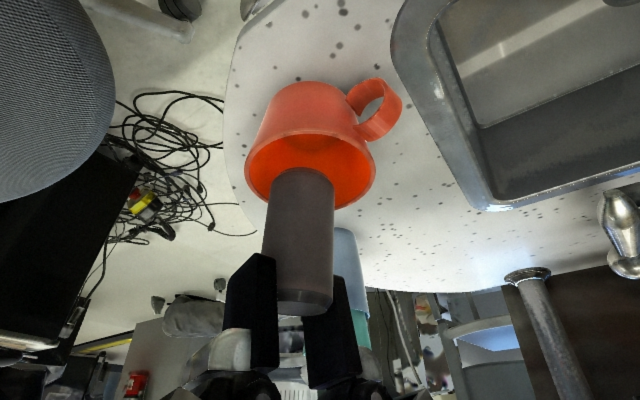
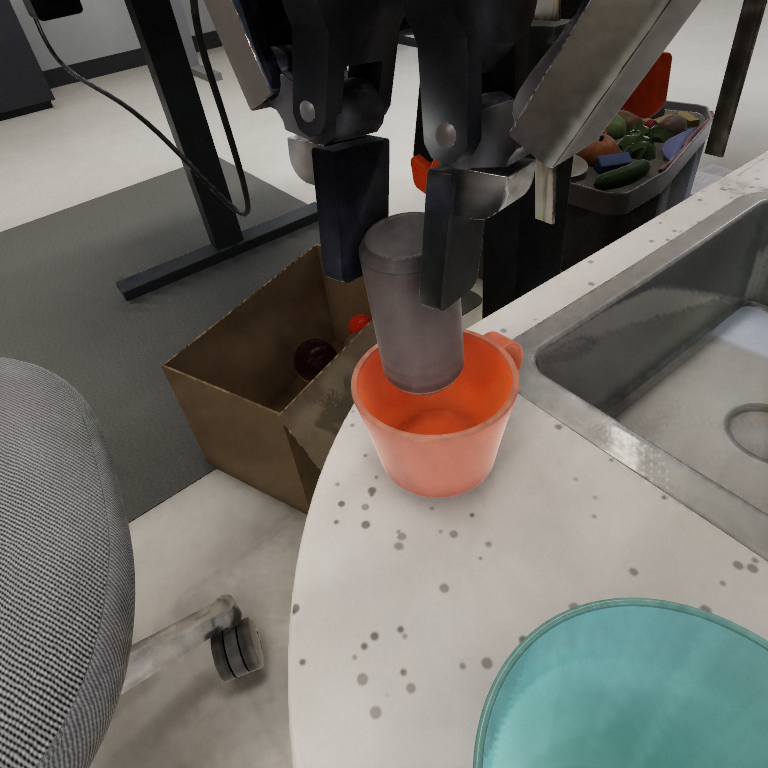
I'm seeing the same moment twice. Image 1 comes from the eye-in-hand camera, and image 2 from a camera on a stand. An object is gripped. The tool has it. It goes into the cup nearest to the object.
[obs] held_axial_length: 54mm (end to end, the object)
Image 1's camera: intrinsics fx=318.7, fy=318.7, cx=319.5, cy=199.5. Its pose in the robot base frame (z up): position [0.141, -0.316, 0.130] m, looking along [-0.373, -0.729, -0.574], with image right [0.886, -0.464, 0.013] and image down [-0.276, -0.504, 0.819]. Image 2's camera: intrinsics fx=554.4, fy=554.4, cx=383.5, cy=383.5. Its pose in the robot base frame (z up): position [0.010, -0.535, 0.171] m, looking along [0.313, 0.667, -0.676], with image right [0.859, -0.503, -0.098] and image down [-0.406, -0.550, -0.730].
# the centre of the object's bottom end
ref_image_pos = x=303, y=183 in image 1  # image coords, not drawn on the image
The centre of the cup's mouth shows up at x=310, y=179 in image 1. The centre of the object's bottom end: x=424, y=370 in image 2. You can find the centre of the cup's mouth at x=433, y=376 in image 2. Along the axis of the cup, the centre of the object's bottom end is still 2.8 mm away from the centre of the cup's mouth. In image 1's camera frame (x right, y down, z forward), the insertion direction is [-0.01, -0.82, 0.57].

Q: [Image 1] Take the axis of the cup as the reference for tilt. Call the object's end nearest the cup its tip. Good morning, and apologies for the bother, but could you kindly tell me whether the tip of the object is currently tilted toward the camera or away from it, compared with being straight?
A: Toward
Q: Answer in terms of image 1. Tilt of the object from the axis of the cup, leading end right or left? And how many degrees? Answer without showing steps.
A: right, 3 deg
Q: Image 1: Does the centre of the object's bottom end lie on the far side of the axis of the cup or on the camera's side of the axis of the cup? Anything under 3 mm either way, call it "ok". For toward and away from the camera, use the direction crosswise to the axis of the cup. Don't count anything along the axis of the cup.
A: ok
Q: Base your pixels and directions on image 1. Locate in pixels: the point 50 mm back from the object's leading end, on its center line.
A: x=294, y=298
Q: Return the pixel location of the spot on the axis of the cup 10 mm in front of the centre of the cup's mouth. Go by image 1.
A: x=310, y=197
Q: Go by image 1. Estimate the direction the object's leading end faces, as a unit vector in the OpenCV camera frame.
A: [0.04, -0.86, 0.52]
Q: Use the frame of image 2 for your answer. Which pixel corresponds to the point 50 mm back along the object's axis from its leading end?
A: x=407, y=246
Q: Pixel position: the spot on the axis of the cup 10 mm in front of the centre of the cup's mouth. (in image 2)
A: x=432, y=354
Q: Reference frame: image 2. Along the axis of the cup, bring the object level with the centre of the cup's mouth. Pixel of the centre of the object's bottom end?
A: x=424, y=375
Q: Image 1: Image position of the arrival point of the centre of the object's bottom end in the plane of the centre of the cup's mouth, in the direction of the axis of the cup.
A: x=303, y=178
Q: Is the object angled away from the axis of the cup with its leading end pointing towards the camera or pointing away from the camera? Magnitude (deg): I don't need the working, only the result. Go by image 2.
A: away, 4 deg
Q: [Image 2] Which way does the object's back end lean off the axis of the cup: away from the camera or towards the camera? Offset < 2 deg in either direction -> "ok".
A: towards
